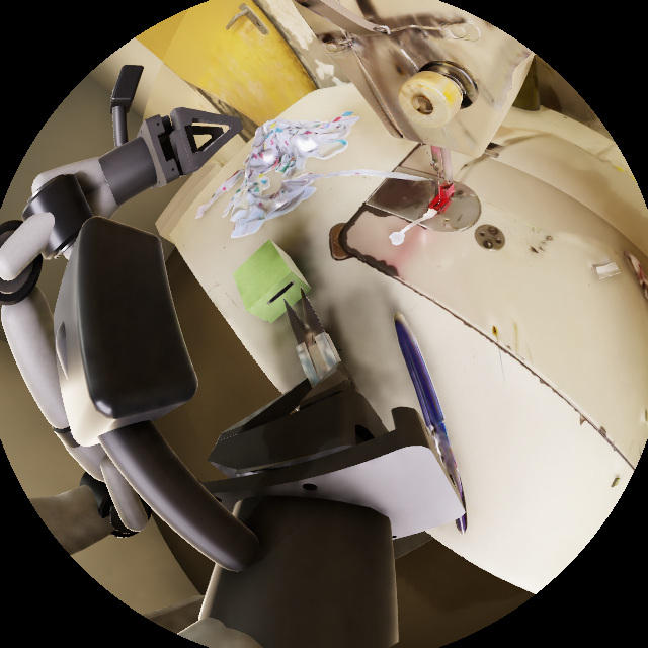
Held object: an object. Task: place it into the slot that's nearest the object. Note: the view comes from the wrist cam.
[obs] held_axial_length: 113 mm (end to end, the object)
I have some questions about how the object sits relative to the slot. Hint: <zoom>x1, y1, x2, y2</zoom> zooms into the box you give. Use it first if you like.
<zoom>210, 220, 370, 380</zoom>
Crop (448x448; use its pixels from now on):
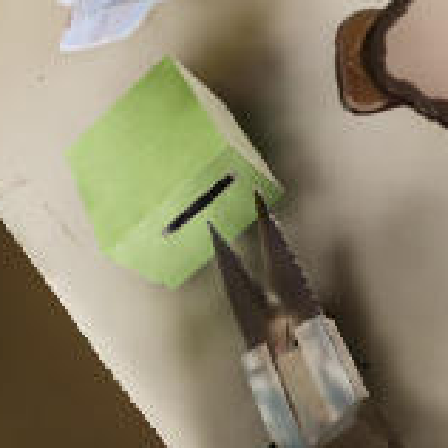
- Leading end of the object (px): (231, 203)
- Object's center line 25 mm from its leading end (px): (264, 282)
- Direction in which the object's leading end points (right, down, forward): [-0.39, -0.86, 0.32]
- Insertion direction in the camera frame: [-0.47, -0.73, 0.49]
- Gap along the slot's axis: 7 mm
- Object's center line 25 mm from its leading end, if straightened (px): (270, 268)
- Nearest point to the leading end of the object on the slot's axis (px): (209, 221)
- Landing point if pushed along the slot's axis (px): (221, 186)
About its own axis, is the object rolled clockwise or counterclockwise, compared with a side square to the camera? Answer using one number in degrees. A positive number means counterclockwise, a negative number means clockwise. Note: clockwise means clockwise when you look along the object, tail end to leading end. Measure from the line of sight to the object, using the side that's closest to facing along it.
21
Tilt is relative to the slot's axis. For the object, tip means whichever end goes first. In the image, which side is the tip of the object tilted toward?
Right
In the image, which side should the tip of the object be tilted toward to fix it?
Left
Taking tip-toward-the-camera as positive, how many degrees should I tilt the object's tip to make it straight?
-11 degrees
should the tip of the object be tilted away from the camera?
yes
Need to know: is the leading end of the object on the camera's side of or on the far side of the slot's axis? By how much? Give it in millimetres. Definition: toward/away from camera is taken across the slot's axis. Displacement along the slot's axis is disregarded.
2 mm to the camera's side
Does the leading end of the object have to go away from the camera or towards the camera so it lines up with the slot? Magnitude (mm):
2 mm away
